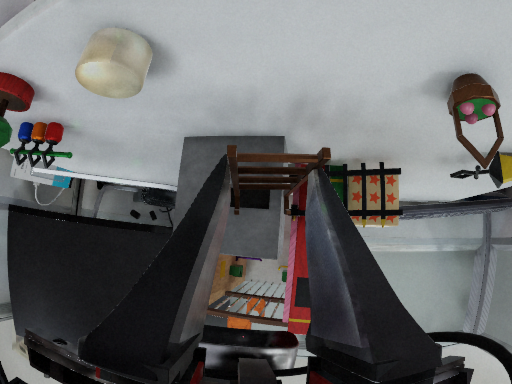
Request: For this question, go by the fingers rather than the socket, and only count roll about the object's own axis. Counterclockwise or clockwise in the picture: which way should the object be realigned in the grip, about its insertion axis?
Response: clockwise
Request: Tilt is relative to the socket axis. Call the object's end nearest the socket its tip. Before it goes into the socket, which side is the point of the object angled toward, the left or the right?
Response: It's angled toward the left.
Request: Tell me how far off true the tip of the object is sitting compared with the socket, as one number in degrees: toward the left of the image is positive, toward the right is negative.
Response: 13°
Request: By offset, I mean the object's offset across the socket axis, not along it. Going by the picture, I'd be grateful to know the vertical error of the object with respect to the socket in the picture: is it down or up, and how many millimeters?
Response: Down, 7.3 mm
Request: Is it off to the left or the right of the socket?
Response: right
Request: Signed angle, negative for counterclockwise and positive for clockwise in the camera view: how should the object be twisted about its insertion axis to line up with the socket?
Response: 5°
